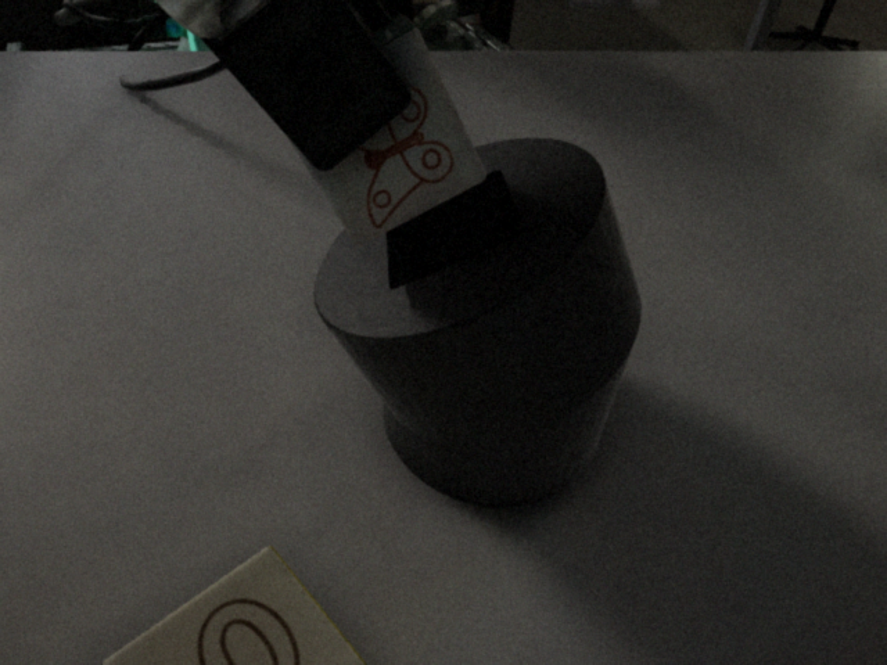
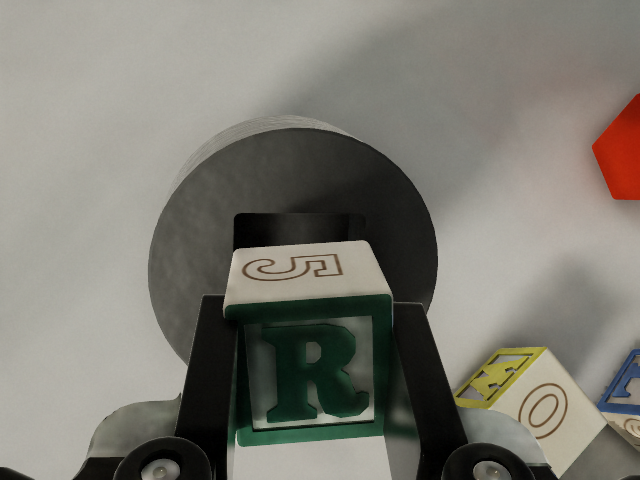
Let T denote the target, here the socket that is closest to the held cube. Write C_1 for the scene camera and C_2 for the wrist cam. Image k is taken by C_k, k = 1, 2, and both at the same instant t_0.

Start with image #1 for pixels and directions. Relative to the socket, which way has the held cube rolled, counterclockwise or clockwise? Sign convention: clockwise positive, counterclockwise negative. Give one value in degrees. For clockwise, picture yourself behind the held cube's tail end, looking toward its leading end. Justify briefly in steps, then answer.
Across its leading end, its midline runs from (355,222) to (475,157)
Matched to the socket, that would run from (355,220) to (476,159)
So it's rolled about 5° counterclockwise
Answer: -5
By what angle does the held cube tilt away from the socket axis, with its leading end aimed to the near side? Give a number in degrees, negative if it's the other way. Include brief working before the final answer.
If it were straight, the held cube would be seen about 65° from end-on
It's seen about 71° from end-on
Its tail end leans 71 - 65 = 6° to the far side, so its leading end points to the near side
Answer: 6
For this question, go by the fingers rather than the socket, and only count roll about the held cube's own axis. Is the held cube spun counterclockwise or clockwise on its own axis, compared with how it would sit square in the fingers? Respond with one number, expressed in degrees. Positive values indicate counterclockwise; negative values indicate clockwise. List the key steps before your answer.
Across its leading end, its midline runs from (355,222) to (475,157)
Square in the fingers, that would run from (355,219) to (476,160)
So it's rolled about 6° counterclockwise
Answer: 6
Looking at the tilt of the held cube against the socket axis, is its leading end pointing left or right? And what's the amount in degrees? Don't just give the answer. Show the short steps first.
Leading end at (414,190)
10 mm back along its center line: (392,150)
If it were straight, that would be at (394,151)
The difference has a component of 0.9 px left
At about 4.76 px/mm, that's 0.9 / 4.76 = 0.2 mm
Its tail end leans asin(0.2 / 10) = 1° that way, so its leading end points right
Answer: right, 1°
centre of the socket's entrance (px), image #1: (448,225)
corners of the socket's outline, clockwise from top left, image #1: (385,219), (500,167), (526,233), (389,292)
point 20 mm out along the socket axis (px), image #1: (410,150)
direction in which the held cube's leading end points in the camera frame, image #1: [0.44, 0.73, 0.52]
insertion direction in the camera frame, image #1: [0.41, 0.69, 0.60]
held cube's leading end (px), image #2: (304,305)
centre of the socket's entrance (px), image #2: (298,275)
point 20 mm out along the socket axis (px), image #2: (310,306)
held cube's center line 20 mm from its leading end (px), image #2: (308,346)
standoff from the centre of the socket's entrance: 11.4 mm
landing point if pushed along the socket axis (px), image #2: (298,288)
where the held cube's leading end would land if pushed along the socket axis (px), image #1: (436,231)
